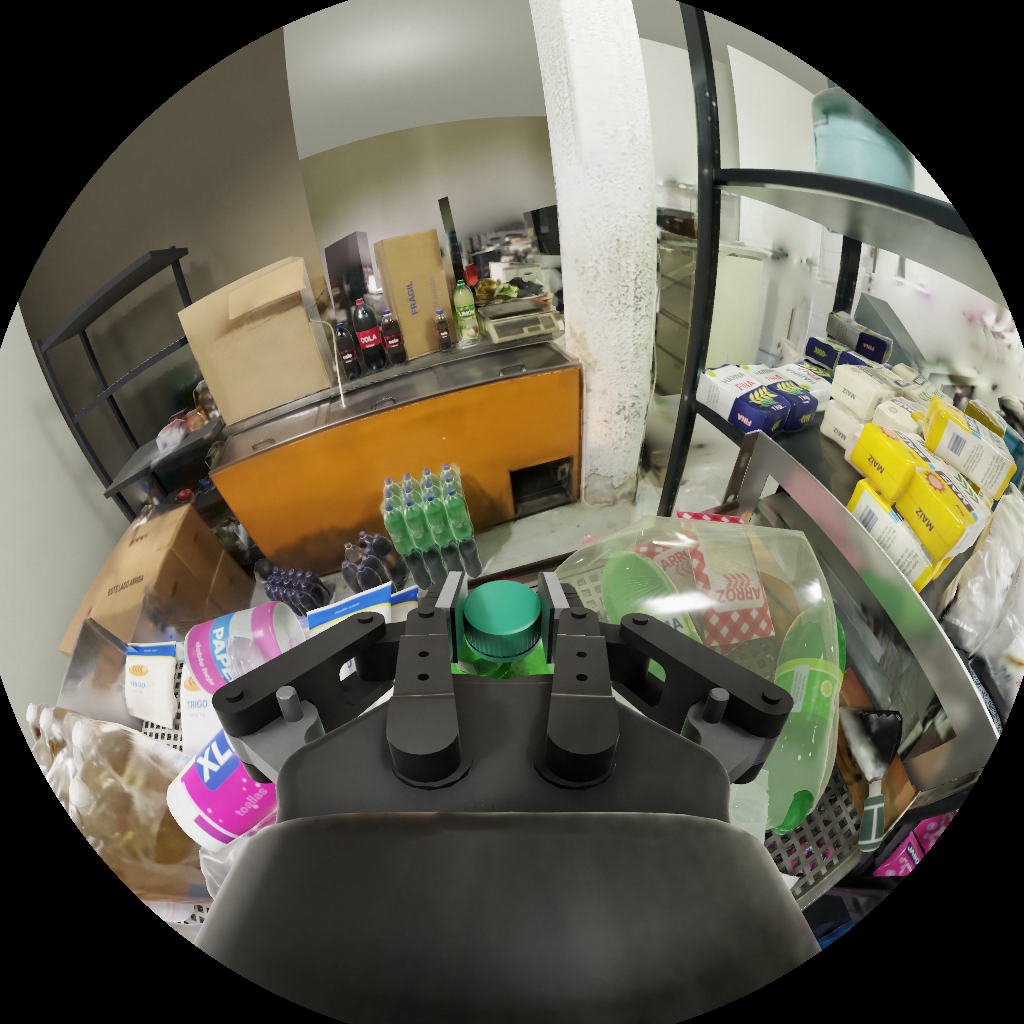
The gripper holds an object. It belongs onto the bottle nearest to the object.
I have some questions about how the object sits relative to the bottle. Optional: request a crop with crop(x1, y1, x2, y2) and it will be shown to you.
crop(370, 520, 610, 760)
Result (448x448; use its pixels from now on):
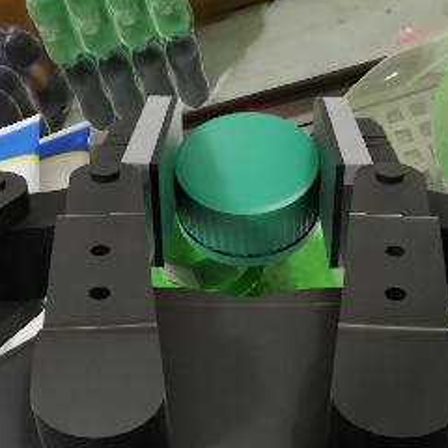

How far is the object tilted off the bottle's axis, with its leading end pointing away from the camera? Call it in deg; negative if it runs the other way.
-10

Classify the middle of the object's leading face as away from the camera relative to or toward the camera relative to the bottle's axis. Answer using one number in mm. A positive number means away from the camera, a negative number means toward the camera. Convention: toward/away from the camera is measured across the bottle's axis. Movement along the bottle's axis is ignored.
-5.5

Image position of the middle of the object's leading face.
[248, 209]

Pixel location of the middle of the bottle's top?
[192, 218]

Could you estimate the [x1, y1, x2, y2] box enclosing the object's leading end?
[177, 159, 319, 266]

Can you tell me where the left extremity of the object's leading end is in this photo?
[178, 224]

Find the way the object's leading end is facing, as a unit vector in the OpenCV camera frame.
[0.01, 0.86, 0.51]

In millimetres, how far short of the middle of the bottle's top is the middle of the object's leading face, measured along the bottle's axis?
5.8 mm

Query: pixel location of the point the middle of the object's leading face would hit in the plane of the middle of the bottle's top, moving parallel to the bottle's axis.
[251, 221]

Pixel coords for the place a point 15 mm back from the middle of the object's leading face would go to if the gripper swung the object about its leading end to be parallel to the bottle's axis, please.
[239, 175]
